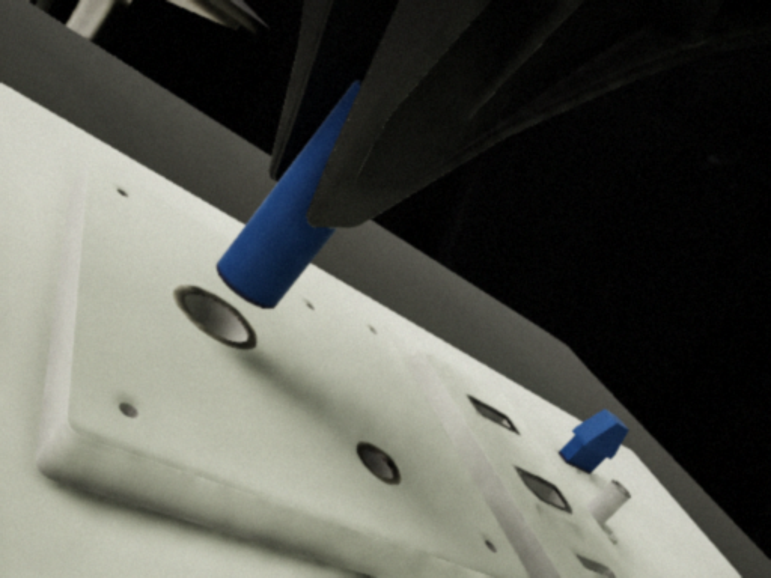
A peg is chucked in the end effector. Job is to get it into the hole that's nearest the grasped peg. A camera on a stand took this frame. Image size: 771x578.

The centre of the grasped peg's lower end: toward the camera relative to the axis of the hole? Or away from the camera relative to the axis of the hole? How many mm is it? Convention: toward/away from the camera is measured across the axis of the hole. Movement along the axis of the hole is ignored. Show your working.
Bottom at (245, 286), hole at (217, 316)
Gap along the axis ≈ 12.3 mm
Pushed straight in, it lands at (213, 328)
Its miss has a component of 11.9 px toward the camera
Scale that way ≈ 1.77 px/mm
Offset = 11.9 / 1.77 = 6.7 mm
Final answer: Toward, 6.7 mm
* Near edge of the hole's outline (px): (208, 328)
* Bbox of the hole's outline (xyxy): [184, 291, 248, 341]
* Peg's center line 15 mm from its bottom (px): (286, 233)
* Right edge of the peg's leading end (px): (274, 308)
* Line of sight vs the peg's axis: 70°
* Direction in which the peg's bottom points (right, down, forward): [-0.62, 0.75, 0.22]
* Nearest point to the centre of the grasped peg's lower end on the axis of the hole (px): (248, 276)
